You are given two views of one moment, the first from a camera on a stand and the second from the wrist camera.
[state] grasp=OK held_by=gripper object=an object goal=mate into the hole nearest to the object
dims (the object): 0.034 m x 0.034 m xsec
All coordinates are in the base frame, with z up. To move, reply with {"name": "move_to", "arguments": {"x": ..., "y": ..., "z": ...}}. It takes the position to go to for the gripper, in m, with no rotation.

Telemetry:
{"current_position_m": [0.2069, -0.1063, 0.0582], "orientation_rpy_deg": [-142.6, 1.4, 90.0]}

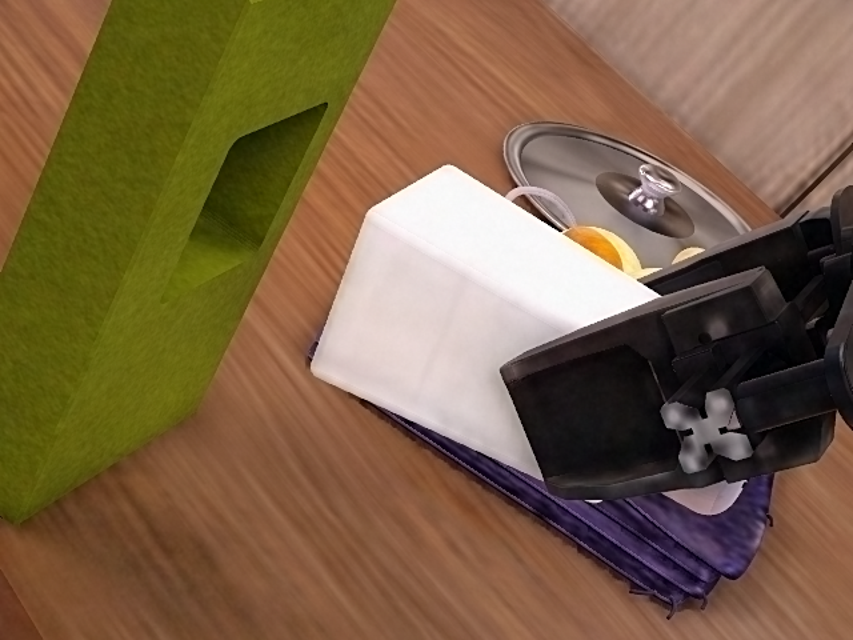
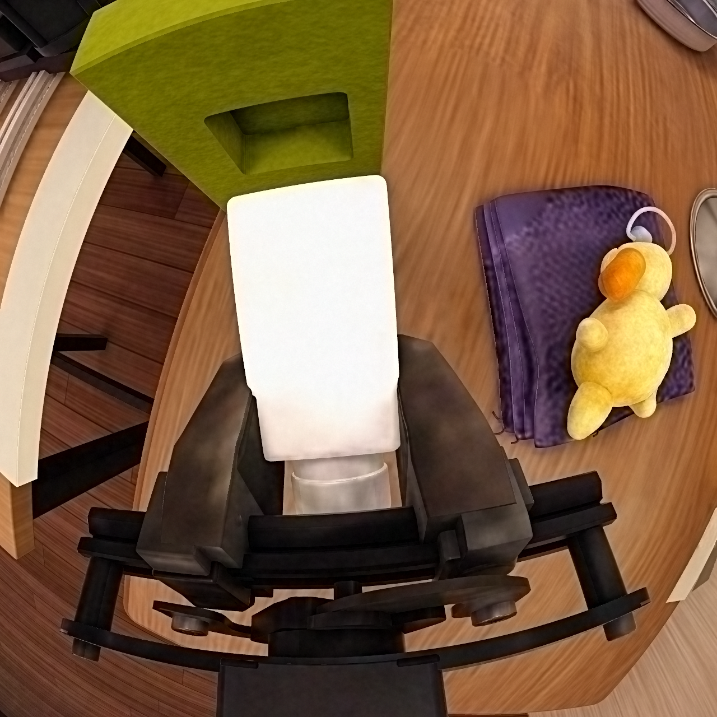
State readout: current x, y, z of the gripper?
[0.2069, -0.1063, 0.0582]
